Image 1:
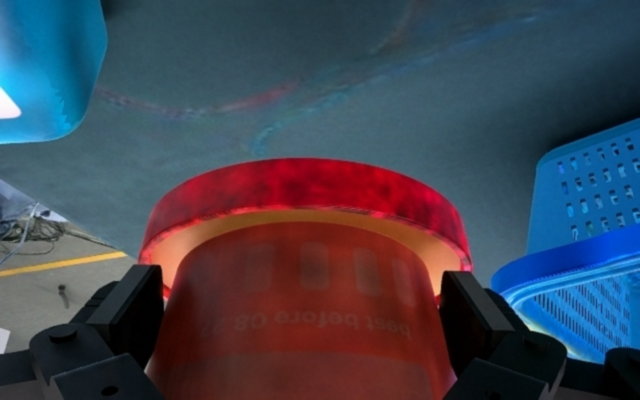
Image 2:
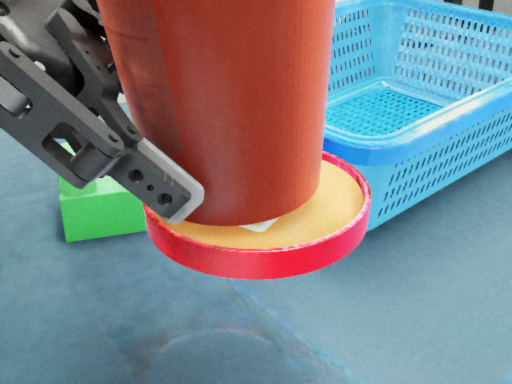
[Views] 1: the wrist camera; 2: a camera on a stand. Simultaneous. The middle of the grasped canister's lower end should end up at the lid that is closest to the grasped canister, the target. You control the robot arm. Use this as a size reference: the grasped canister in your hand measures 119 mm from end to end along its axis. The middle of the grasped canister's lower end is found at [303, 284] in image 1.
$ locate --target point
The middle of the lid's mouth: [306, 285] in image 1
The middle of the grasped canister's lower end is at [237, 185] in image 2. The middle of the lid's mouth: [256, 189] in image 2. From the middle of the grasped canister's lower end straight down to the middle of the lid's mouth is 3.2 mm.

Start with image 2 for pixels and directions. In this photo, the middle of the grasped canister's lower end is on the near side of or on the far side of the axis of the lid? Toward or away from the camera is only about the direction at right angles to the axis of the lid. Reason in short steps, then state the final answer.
Image 2: leading end at [237, 185], lid at [256, 189]
Image 1: leading end at [303, 284], lid at [306, 285]
Let g be the gap along the axis, d the offset away from image 2's camera, and s the offset to the right in image 2
s ≈ -9.9 mm
In image 2 it looks 2.2 mm out along the axis: 0.88 g + 0.48 d + 0.01 s = 2.2
In image 1 it looks -0.9 mm across the axis (right is positive): 1.0 d - 0.03 s = -0.9
Solving: g = 3.3 mm, d = -1.2 mm
Answer: Near side
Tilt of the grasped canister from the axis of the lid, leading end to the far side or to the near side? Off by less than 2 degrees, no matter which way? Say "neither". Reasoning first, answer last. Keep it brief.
Leading end at [237, 185]
50 mm back along its center line: [227, 91]
If it were straight, that would be at [234, 91]
The difference has a component of 0.4 px to the far side
At about 0.77 px/mm, that's 0.4 / 0.77 = 0.5 mm
Its tail end leans asin(0.5 / 50) = 1° that way, so its leading end points to the near side
Answer: neither
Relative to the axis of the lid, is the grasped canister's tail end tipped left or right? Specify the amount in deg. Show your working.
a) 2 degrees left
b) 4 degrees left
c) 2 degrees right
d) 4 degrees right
Leading end at [237, 185]
50 mm back along its center line: [227, 91]
If it were straight, that would be at [234, 91]
The difference has a component of 6.7 px left
At about 2.12 px/mm, that's 6.7 / 2.12 = 3.2 mm
Its tail end leans asin(3.2 / 50) = 4° that way, so its leading end points right
Answer: b
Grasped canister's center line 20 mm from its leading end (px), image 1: [302, 342]
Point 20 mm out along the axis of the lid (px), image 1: [304, 341]
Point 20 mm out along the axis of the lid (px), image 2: [256, 153]
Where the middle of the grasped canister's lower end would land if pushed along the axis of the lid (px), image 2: [237, 190]
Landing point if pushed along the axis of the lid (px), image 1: [303, 275]
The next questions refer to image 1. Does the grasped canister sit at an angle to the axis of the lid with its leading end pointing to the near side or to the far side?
Far side
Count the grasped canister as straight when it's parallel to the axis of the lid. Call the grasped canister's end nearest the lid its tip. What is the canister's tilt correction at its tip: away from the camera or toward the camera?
The tip needs 4° toward the camera.
